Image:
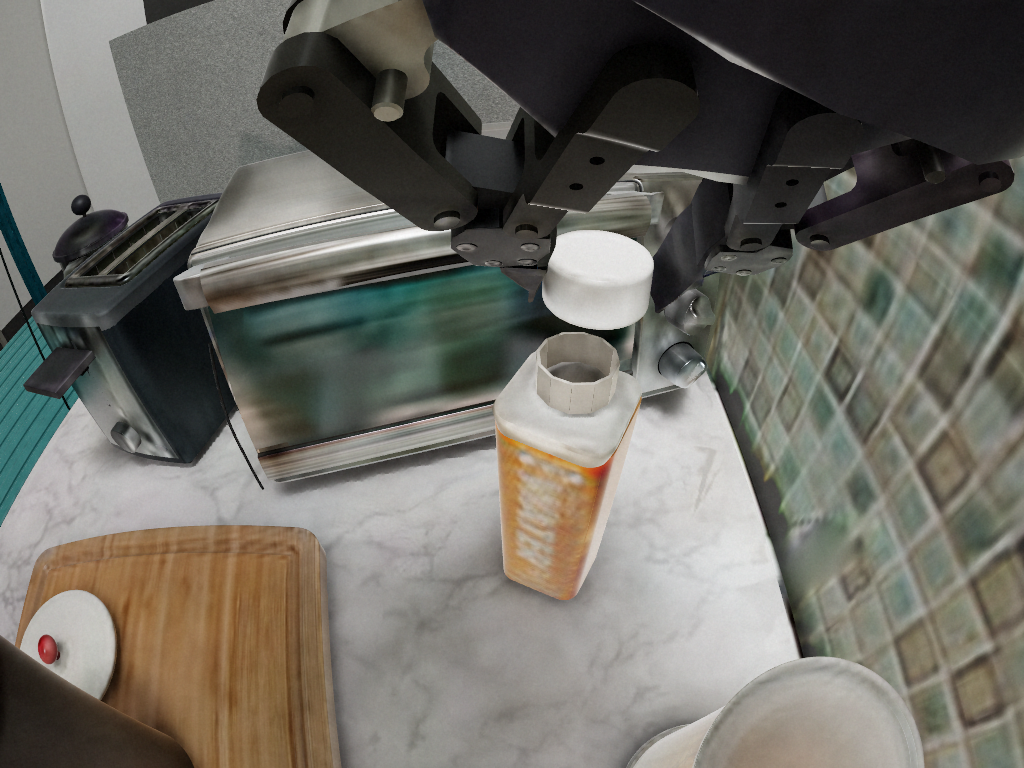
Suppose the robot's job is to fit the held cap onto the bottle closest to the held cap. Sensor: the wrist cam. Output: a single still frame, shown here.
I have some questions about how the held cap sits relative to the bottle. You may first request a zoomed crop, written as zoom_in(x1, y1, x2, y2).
zoom_in(430, 190, 690, 450)
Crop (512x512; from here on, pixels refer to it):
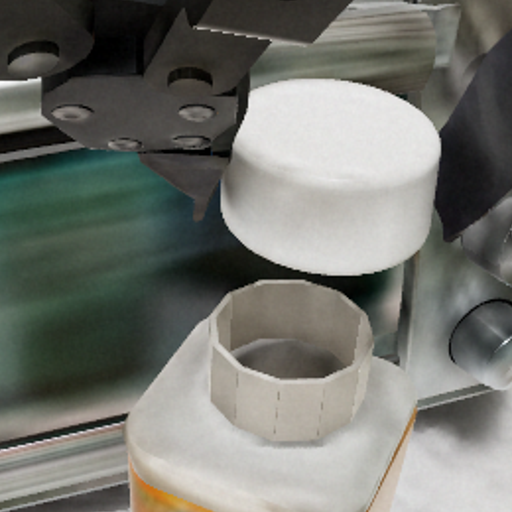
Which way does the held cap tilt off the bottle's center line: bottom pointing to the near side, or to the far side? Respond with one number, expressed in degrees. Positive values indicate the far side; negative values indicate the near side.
0
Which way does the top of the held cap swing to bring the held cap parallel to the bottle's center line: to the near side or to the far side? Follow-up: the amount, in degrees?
0°
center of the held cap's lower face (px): (325, 214)
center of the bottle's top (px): (291, 329)
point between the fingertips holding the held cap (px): (323, 183)
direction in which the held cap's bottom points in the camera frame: [0.00, 0.73, 0.69]
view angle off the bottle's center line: 51°
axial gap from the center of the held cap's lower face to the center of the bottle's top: 31.9 mm
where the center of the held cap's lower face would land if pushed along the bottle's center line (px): (311, 336)
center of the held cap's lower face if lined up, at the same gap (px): (304, 207)
